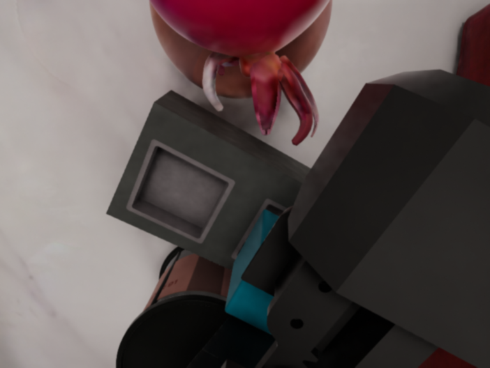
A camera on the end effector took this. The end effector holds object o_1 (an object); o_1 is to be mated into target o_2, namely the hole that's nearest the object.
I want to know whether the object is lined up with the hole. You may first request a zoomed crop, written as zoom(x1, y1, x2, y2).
zoom(170, 160, 370, 360)
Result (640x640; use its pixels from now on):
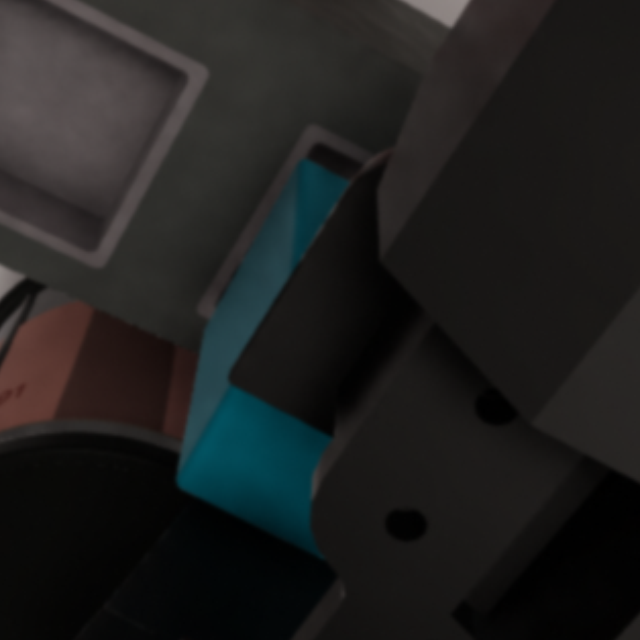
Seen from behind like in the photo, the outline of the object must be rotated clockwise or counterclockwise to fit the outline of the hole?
clockwise
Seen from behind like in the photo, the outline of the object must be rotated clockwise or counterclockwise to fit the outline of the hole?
clockwise
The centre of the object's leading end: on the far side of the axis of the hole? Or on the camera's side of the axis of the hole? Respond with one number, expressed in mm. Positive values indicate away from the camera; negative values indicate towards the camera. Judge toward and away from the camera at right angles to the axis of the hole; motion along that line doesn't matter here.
-2.5
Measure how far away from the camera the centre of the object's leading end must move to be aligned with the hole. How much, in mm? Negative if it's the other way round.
2.5
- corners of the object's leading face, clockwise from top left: (303, 153), (520, 270), (396, 429), (193, 326)
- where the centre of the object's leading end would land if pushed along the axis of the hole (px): (348, 267)
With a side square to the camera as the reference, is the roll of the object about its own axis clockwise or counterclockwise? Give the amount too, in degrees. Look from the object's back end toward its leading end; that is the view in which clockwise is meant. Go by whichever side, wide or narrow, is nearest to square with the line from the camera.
clockwise, 33 degrees
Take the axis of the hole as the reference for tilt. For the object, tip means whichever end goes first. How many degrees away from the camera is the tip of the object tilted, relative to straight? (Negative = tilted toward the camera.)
6°
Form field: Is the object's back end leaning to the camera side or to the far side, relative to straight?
The back end leans 6° to the camera side.
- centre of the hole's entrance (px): (360, 277)
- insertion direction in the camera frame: [0.02, -0.44, 0.90]
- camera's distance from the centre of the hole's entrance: 19.0 cm
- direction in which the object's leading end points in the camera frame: [0.09, -0.36, 0.93]
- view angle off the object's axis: 33 degrees
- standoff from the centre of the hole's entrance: 9.1 mm
